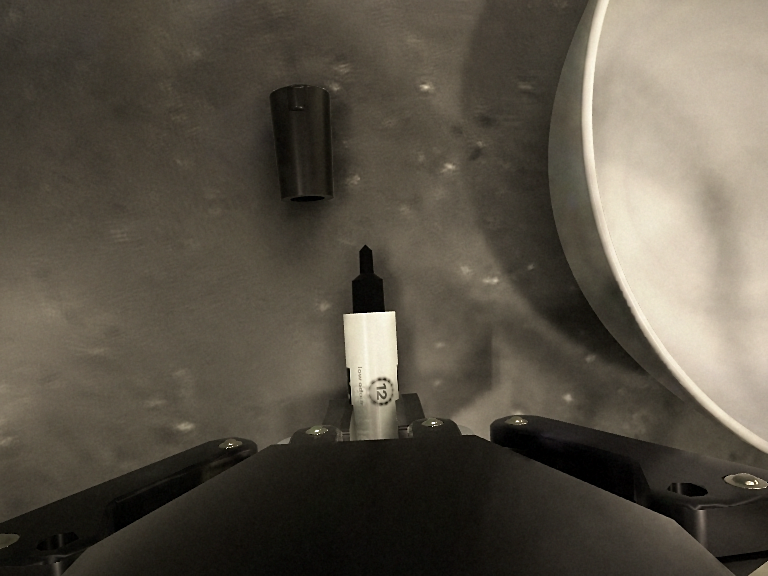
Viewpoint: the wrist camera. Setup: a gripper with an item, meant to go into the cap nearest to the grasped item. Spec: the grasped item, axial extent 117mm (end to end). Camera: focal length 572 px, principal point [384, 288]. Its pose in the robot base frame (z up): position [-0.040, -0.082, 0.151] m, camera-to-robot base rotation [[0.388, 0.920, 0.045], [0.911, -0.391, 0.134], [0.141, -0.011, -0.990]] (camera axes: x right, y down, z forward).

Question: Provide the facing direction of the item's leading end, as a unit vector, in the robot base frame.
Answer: [-0.94, 0.34, -0.05]

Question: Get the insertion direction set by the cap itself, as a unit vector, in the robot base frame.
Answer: [-0.95, 0.32, 0.01]

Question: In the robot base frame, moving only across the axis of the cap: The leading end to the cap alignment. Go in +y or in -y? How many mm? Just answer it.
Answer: 15.6 mm -y

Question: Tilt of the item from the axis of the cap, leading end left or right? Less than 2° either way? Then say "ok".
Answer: ok

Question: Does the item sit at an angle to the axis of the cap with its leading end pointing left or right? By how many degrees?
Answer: 1° right

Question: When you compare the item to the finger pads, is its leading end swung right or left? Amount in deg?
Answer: 1° right

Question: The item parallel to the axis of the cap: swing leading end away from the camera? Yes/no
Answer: No

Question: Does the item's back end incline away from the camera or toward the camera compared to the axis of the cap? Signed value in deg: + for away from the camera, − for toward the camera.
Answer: -3
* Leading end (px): [365, 244]
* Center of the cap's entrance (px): [307, 198]
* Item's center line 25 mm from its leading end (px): [369, 326]
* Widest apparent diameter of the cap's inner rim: 35 px
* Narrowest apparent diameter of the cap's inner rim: 5 px
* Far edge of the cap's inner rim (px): [308, 201]
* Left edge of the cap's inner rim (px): [289, 199]
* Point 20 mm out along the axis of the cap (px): [312, 264]
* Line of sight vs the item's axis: 83°
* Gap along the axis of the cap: 15.1 mm
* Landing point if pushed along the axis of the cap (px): [361, 195]
